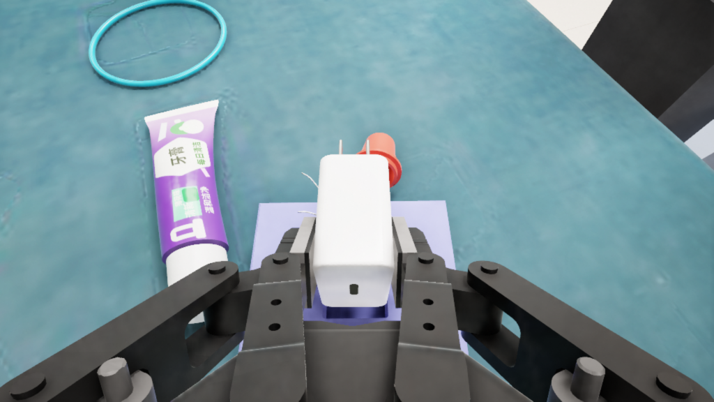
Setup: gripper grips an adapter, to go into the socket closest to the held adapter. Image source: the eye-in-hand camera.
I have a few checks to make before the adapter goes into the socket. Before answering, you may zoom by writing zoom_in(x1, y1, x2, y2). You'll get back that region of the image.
zoom_in(240, 160, 470, 390)
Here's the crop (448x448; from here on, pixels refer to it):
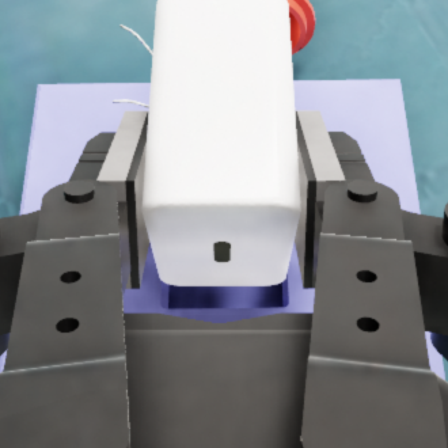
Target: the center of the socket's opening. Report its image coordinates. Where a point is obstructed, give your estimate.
(223, 204)
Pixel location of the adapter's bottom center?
(223, 189)
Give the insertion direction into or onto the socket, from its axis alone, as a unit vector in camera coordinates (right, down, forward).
[0.01, 0.49, 0.87]
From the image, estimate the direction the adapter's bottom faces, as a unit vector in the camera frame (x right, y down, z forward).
[0.00, 0.55, 0.84]
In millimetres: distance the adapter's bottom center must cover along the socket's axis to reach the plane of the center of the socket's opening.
4 mm
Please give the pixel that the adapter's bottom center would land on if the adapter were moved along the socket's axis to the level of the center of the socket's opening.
(223, 195)
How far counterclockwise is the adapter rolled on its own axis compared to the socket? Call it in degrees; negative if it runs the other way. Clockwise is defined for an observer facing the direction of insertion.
-1
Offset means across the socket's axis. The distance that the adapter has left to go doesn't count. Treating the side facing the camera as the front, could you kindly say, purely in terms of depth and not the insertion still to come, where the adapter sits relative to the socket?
Behind it
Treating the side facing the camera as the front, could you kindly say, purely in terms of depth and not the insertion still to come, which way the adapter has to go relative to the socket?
Toward the front
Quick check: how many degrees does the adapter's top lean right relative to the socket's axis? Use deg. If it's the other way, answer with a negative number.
1
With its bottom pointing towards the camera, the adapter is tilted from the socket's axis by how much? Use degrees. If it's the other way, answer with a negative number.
4
